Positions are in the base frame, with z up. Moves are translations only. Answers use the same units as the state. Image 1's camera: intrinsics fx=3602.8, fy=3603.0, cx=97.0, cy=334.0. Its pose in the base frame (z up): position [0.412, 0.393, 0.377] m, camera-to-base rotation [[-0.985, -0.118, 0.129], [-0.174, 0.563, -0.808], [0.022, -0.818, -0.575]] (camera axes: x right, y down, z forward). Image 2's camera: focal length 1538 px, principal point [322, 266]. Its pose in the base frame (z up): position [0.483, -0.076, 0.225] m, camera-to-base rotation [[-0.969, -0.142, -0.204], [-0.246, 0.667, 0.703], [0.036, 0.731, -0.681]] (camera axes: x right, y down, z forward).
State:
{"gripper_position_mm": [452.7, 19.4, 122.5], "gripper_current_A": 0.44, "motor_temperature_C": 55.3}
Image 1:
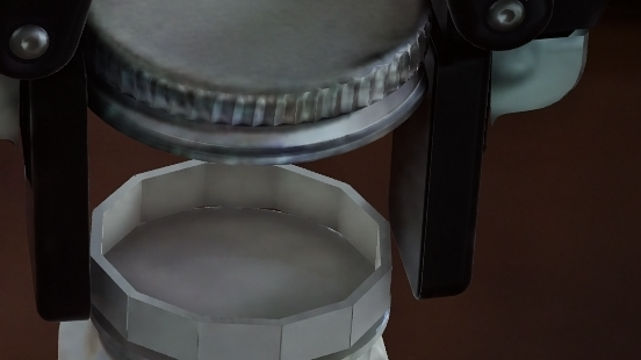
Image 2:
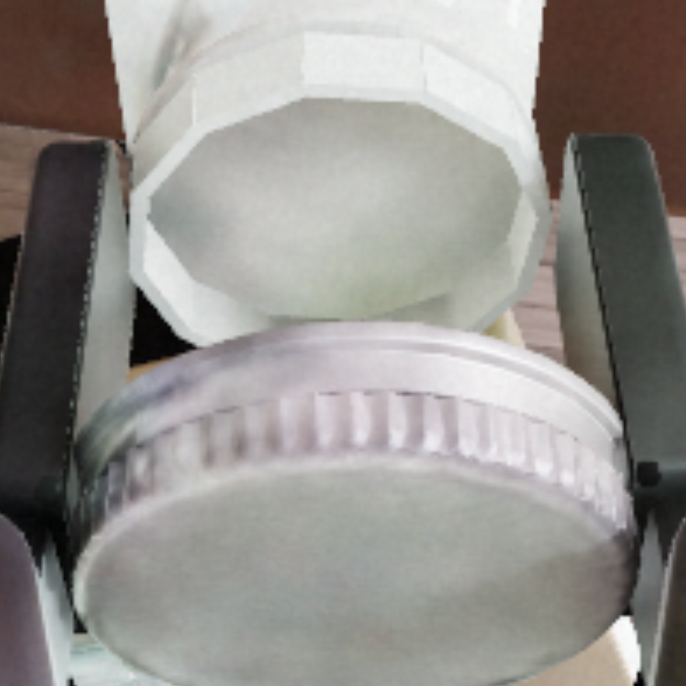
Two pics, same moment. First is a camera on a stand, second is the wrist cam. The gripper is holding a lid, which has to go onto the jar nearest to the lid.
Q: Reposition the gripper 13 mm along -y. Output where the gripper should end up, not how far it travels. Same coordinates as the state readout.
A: [452.7, 6.4, 122.5]
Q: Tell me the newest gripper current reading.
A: 0.44 A
